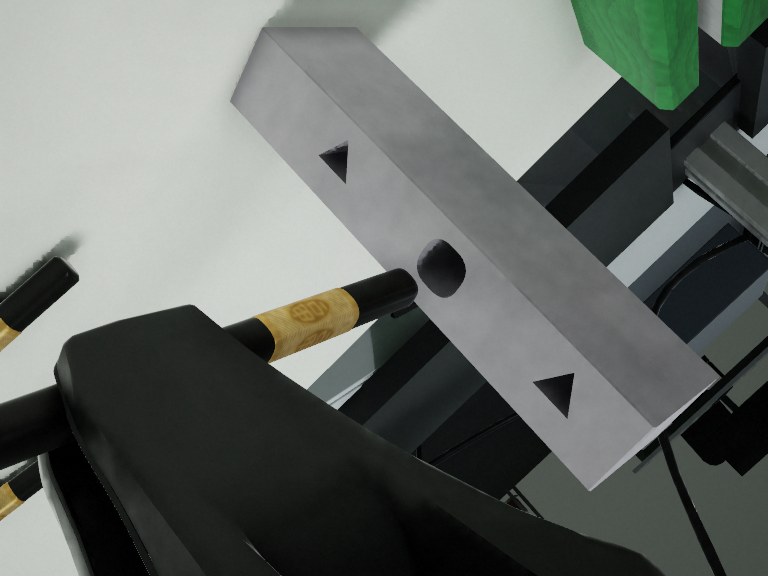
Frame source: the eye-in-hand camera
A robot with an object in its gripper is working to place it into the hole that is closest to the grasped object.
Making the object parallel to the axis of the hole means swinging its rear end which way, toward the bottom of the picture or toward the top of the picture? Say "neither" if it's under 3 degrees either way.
neither
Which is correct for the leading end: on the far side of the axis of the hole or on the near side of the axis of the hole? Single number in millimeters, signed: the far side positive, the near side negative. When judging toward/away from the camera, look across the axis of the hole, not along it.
2.6
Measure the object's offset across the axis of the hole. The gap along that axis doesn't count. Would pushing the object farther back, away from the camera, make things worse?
Yes
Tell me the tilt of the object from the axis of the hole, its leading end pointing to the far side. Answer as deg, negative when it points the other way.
1
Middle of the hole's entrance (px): (440, 268)
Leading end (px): (404, 286)
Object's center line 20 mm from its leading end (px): (331, 313)
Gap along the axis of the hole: 8.7 mm
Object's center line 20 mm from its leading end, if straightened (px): (330, 312)
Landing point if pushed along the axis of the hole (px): (432, 277)
